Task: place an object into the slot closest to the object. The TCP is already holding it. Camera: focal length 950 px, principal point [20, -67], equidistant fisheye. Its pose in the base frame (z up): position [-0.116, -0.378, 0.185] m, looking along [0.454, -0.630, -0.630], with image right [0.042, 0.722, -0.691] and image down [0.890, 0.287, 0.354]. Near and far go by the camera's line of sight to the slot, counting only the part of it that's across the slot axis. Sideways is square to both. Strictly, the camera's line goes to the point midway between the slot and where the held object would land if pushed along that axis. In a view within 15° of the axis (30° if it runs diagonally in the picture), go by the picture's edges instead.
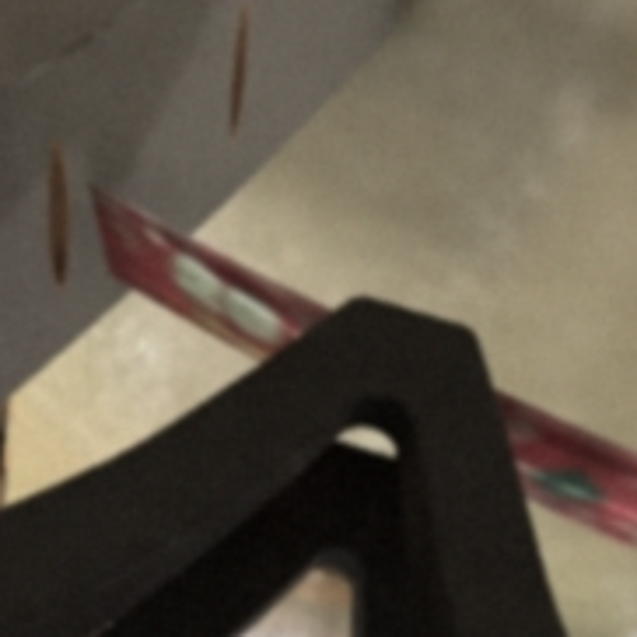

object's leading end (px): [98, 231]
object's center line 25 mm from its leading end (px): [258, 321]
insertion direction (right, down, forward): [-0.72, -0.28, 0.64]
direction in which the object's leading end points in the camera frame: [-0.74, -0.29, 0.61]
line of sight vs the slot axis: 60°
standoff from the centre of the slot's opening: 5.9 mm
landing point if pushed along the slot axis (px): [64, 212]
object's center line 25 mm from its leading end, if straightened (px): [257, 320]
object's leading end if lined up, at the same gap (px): [92, 241]
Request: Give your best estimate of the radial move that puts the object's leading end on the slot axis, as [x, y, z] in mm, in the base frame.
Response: [1.0, 0.0, 1.2]
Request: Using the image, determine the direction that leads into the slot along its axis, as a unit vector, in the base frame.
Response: [0.01, -1.00, 0.00]
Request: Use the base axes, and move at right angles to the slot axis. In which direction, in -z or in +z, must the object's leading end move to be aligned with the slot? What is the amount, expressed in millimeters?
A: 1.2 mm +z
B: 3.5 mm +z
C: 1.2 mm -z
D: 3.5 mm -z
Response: A
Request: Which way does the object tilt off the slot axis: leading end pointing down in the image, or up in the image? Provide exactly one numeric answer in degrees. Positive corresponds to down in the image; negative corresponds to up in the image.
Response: 0
